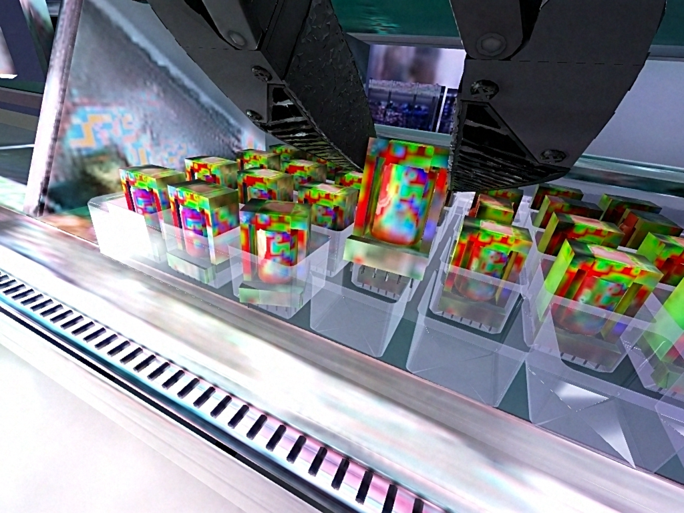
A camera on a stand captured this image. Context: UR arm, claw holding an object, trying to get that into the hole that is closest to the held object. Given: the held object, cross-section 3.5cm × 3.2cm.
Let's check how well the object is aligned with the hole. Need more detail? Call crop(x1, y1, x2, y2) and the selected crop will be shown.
crop(220, 90, 520, 390)
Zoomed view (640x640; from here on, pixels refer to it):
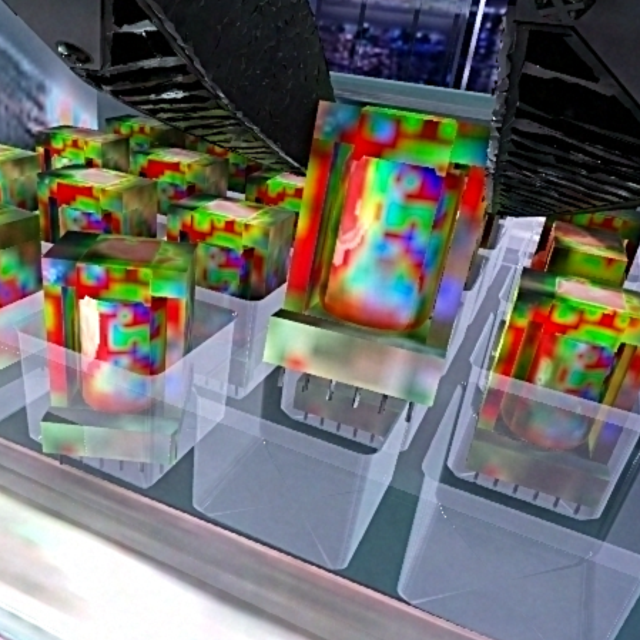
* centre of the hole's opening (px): (314, 379)
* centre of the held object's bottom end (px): (357, 378)
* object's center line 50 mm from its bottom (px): (413, 129)
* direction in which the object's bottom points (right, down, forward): [-0.16, 0.93, 0.34]
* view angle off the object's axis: 70 deg
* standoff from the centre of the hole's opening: 0.004 m
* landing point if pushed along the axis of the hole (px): (354, 393)
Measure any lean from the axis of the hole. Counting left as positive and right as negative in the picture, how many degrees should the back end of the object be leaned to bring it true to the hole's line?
2°
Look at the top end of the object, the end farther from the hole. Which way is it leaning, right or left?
Right
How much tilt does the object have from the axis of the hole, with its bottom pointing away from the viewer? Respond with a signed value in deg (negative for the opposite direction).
-9
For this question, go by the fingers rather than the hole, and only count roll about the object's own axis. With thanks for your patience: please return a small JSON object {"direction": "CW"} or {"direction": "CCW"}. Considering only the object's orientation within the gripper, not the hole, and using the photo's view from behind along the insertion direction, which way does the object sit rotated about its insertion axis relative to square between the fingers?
{"direction": "CCW"}
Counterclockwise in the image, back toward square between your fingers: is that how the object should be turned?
No
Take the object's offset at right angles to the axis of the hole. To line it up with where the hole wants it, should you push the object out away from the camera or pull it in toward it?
Push out
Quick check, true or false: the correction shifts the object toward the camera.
False
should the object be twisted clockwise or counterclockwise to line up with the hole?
clockwise
